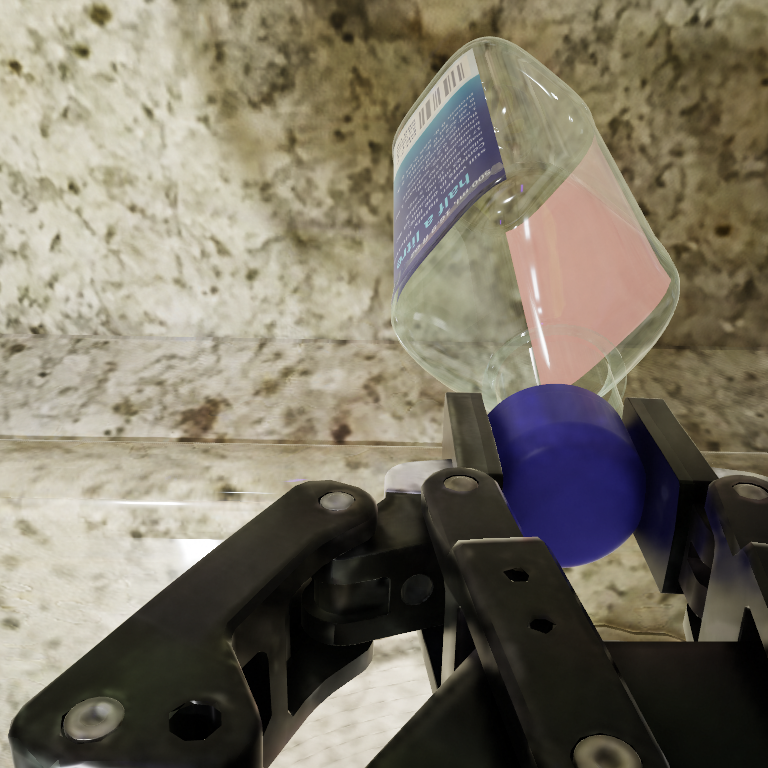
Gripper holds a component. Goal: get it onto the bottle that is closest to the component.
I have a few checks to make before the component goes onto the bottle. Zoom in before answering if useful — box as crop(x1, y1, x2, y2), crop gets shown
crop(410, 290, 720, 600)
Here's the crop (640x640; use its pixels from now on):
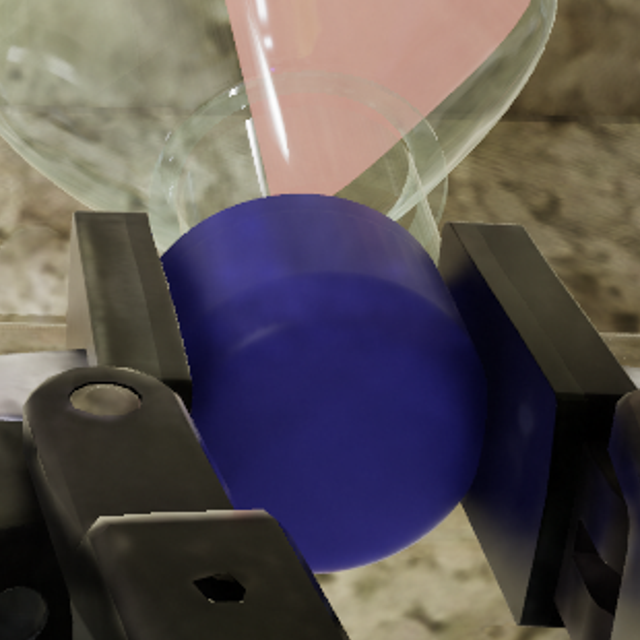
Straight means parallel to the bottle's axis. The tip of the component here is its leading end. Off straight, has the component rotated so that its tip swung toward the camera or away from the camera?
Away from the camera
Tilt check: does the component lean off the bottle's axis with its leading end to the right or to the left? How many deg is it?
left, 3 degrees
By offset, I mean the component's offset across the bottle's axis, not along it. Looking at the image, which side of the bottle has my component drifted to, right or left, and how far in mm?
Left, 4.1 mm
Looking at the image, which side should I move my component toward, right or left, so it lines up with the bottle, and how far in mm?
Right, 4.1 mm
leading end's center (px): (287, 337)
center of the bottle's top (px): (318, 283)
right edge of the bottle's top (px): (447, 255)
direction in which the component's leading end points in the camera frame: [0.02, -0.41, 0.91]
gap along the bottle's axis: 7.3 mm
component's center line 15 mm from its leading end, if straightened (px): (312, 448)
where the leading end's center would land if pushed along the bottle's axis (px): (277, 289)
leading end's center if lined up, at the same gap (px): (330, 332)
